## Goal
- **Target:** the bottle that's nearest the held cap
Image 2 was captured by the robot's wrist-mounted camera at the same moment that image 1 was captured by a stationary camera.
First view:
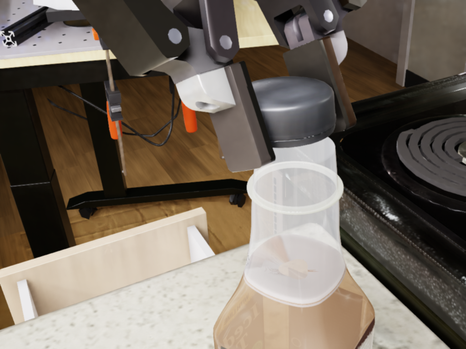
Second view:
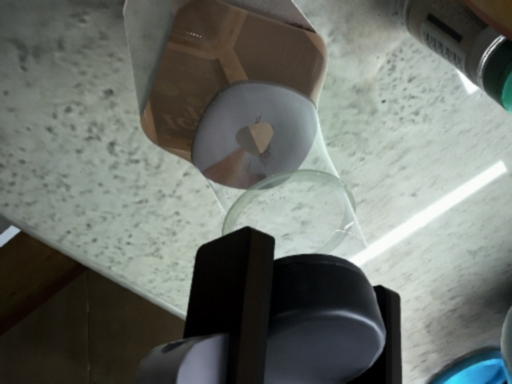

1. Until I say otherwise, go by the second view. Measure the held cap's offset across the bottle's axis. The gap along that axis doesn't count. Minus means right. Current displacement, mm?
8 mm
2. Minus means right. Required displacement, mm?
-8 mm
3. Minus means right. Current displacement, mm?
8 mm
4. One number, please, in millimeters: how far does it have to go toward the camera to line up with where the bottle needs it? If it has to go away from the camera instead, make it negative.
+3 mm
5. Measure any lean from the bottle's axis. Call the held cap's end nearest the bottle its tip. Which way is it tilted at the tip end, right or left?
right
